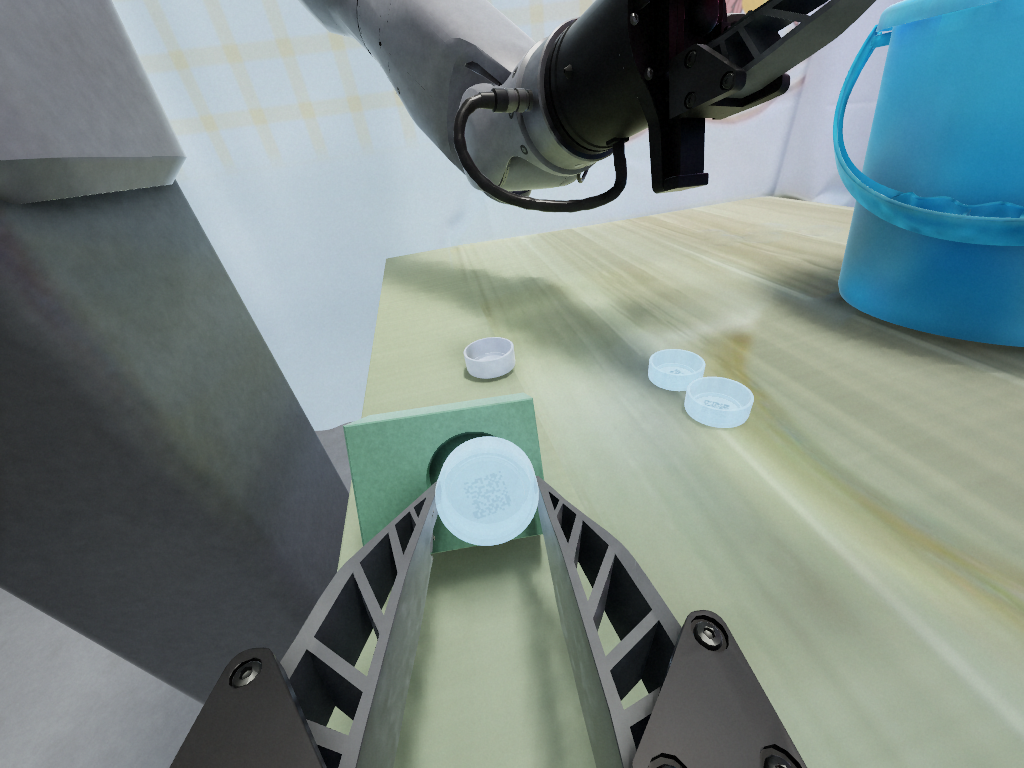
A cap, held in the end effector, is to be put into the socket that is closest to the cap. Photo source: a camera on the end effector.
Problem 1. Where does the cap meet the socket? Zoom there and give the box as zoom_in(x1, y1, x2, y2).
zoom_in(390, 340, 590, 540)
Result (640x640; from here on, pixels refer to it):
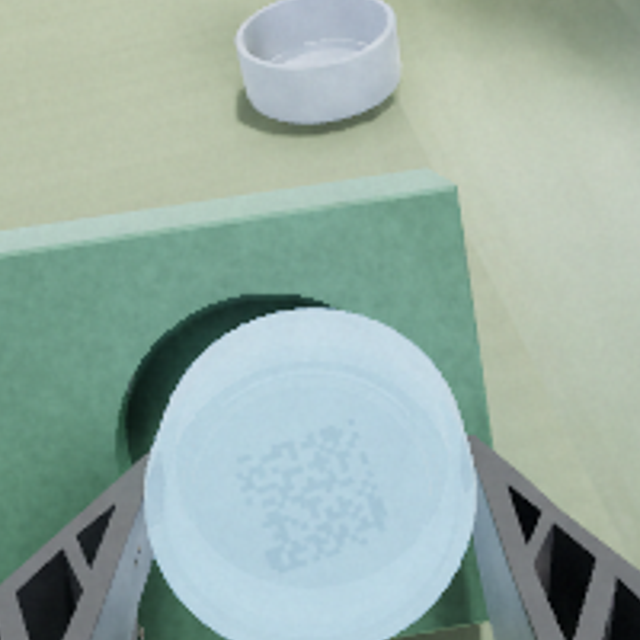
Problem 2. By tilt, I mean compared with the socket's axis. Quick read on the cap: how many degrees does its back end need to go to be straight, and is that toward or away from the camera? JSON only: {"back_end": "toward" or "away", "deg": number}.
{"back_end": "toward", "deg": 4}
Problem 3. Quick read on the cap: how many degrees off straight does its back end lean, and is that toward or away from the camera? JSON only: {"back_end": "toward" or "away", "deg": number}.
{"back_end": "away", "deg": 4}
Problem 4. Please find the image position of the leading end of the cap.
(312, 456)
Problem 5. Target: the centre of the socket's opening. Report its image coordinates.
(268, 442)
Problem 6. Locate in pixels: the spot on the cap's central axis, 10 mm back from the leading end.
(311, 496)
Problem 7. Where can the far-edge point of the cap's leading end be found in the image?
(308, 602)
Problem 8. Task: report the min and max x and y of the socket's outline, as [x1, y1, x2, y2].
[116, 293, 417, 589]
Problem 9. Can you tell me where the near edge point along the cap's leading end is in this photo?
(316, 307)
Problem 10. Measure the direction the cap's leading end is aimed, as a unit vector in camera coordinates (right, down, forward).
[-0.05, -0.12, 0.99]
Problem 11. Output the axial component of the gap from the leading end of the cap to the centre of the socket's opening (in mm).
5.3 mm
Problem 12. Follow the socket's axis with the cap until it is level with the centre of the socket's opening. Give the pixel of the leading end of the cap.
(312, 442)
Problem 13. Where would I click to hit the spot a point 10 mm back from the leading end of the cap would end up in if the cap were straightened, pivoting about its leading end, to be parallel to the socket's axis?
(314, 488)
